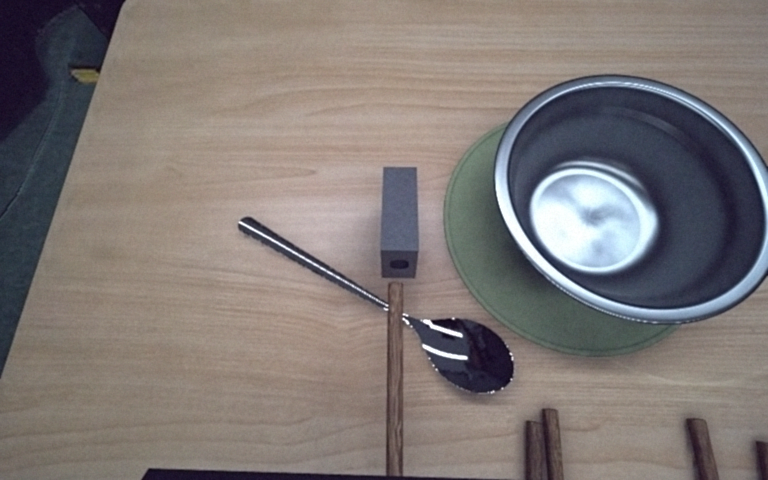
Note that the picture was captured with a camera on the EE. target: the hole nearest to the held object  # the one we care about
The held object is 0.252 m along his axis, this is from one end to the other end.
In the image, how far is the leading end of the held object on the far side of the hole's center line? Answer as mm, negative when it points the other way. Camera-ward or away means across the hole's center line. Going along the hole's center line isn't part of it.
-0.2
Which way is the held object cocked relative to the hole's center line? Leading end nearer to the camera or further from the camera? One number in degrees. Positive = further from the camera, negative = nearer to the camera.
-6
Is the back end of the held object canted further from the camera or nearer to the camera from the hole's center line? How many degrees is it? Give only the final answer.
6° further
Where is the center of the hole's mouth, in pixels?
[399, 264]
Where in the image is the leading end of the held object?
[395, 283]
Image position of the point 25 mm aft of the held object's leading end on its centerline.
[395, 336]
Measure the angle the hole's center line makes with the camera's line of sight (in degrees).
61
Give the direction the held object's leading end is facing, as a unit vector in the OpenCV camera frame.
[0.02, -0.89, 0.45]
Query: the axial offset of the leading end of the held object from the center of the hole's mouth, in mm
10.5
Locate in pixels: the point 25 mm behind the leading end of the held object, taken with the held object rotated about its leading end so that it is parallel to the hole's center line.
[394, 334]
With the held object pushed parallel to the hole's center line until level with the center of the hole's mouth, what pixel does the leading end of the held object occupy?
[395, 264]
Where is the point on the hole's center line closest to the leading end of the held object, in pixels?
[399, 283]
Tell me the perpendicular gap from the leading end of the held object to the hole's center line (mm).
1.7
